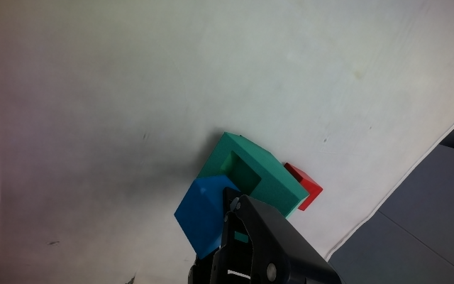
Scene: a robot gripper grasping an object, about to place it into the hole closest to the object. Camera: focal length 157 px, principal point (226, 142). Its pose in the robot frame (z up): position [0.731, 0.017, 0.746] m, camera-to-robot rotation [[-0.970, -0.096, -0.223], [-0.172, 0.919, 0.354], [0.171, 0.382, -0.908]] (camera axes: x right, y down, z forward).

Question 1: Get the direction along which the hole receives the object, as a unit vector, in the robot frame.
[-0.78, 0.29, -0.56]
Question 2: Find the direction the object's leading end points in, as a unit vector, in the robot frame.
[-0.75, 0.26, -0.61]
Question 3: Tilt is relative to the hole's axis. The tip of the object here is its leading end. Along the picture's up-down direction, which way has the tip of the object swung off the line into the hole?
Upward
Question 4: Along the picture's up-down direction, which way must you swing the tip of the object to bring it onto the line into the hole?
Downward
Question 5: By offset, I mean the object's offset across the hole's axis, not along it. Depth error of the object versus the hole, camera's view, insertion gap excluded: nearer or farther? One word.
farther
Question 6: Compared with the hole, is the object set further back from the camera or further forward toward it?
Further back
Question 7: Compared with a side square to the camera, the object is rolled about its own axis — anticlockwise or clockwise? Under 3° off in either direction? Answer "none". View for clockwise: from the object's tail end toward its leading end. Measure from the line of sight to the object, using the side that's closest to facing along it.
anticlockwise
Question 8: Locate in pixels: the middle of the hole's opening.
(234, 179)
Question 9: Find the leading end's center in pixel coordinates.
(228, 204)
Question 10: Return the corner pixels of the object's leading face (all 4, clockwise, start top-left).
(224, 173), (255, 206), (231, 237), (205, 203)
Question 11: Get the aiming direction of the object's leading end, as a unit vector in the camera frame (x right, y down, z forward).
[0.58, 0.08, 0.81]
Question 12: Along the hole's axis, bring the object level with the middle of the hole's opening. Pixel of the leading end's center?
(230, 204)
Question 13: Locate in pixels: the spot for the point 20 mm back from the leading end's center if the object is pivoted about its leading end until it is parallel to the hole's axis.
(216, 208)
